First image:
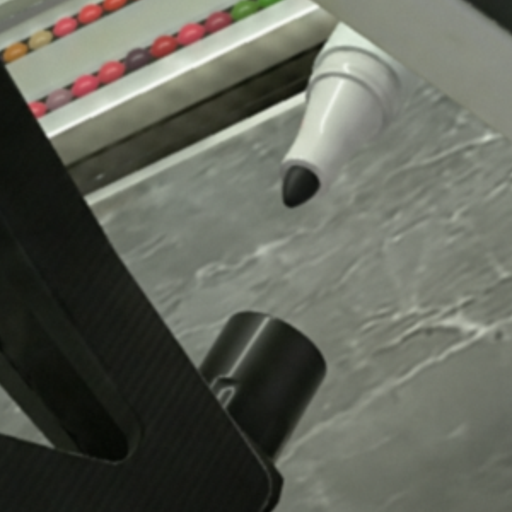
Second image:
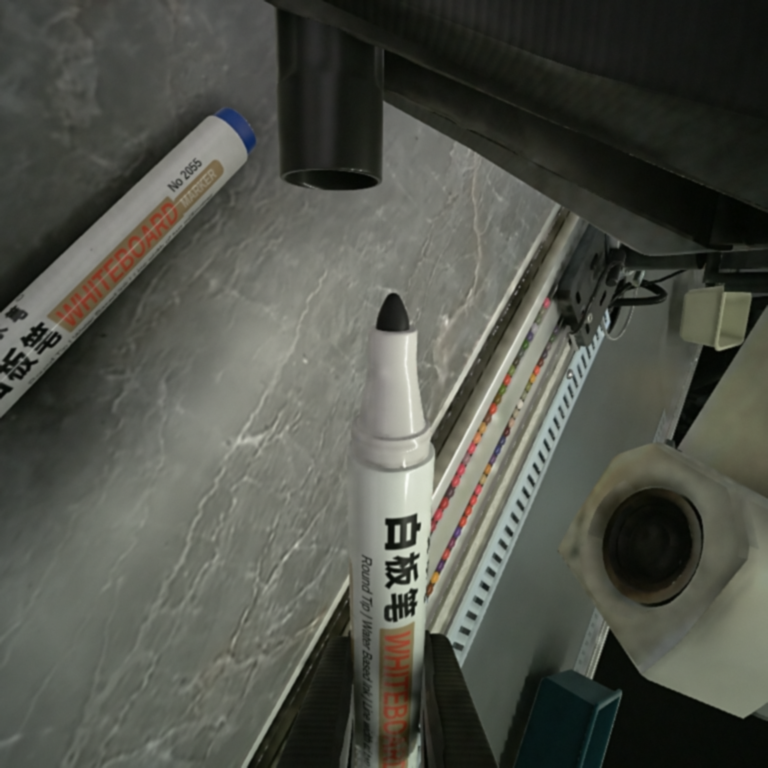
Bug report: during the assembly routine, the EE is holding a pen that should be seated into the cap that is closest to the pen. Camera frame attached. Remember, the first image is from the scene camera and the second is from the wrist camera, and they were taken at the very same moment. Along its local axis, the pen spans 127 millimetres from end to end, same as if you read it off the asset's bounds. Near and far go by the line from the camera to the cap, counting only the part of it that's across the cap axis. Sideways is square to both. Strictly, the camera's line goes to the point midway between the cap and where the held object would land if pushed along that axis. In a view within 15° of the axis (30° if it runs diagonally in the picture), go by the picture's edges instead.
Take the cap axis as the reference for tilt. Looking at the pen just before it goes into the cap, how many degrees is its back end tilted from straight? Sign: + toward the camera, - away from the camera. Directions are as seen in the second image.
-5.9°
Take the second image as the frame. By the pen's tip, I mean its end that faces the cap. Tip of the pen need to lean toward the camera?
No
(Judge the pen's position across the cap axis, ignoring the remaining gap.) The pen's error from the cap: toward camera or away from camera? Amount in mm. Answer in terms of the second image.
Toward camera, 5.9 mm.
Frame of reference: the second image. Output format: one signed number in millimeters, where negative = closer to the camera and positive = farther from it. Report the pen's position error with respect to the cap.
-5.9
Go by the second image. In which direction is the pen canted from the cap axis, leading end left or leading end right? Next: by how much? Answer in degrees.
Left, 0.7 degrees
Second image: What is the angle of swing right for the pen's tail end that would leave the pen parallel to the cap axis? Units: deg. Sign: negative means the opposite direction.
-0.7
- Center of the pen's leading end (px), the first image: x=287, y=205
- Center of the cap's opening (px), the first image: x=277, y=348
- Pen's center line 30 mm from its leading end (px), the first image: x=375, y=59
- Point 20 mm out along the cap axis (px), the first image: x=345, y=233
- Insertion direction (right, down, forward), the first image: [-0.42, 0.78, -0.45]
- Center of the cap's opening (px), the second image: x=331, y=181
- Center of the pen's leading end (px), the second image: x=393, y=292
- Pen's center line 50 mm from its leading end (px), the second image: x=388, y=578
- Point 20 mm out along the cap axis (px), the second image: x=333, y=325
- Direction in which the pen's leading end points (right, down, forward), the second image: [0.01, -0.94, -0.35]
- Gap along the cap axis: 14.8 mm
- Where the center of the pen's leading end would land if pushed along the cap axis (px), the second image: x=395, y=172
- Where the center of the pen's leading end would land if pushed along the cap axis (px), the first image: x=233, y=291
